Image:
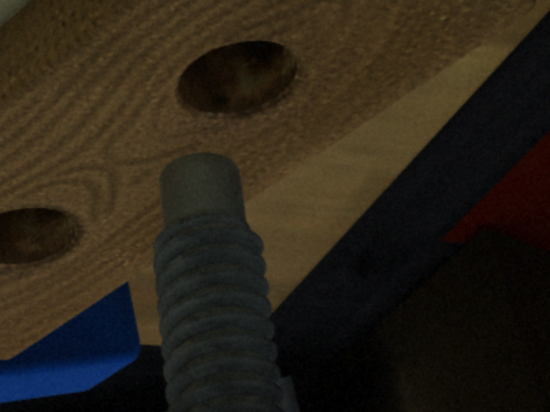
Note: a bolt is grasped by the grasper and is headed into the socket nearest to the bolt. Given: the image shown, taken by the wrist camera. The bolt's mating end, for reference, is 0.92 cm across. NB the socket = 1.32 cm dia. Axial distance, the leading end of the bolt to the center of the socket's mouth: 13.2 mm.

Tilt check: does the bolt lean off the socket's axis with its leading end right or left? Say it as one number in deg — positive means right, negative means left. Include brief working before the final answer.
Leading end at [198, 172]
20 mm back along its center line: [217, 340]
If it were straight, that would be at [236, 338]
The difference has a component of 18.8 px left
At about 10.23 px/mm, that's 18.8 / 10.23 = 1.8 mm
Its back end leans asin(1.8 / 20) = 5° that way, so its leading end points right
Answer: 5
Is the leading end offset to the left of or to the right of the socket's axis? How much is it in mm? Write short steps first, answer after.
Leading end at [198, 172], socket at [238, 81]
Gap along the axis ≈ 13.2 mm
Pushed straight in, it lands at [175, 73]
Its miss has a component of 59.2 px left
Scale that way ≈ 9.28 px/mm
Offset = 59.2 / 9.28 = 6.4 mm
Answer: 6.4 mm left
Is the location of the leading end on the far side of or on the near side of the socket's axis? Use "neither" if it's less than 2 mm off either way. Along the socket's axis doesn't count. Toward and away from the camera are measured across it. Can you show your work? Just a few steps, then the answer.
Leading end at [198, 172], socket at [238, 81]
Gap along the axis ≈ 13.2 mm
Pushed straight in, it lands at [175, 73]
Its miss has a component of 23.0 px to the near side
Scale that way ≈ 5.31 px/mm
Offset = 23.0 / 5.31 = 4.3 mm
Answer: Near side
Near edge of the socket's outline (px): [231, 46]
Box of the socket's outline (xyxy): [179, 43, 298, 116]
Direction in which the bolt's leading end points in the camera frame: [-0.01, -0.85, 0.53]
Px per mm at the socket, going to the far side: 5.2
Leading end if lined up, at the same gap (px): [263, 179]
